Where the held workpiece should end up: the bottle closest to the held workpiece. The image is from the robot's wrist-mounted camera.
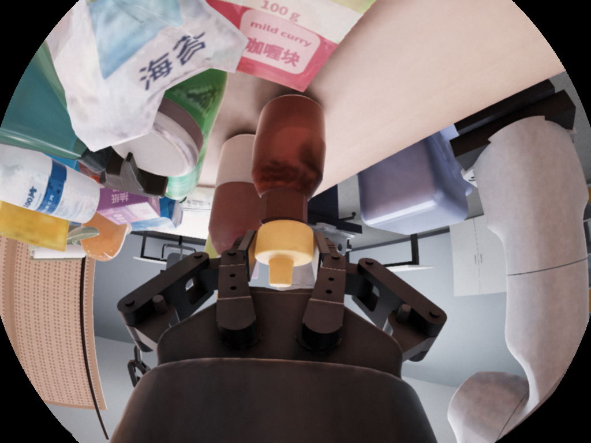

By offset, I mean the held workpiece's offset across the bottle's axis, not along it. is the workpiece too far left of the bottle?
no
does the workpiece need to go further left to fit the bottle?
yes
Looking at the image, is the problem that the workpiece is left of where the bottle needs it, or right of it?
It's right of it.
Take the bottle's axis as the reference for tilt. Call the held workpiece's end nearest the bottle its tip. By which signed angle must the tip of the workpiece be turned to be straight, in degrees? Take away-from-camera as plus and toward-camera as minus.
-11.8°
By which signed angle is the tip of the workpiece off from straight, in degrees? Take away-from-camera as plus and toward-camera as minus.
+11.8°
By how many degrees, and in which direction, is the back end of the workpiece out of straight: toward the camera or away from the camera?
11.8°, toward the camera
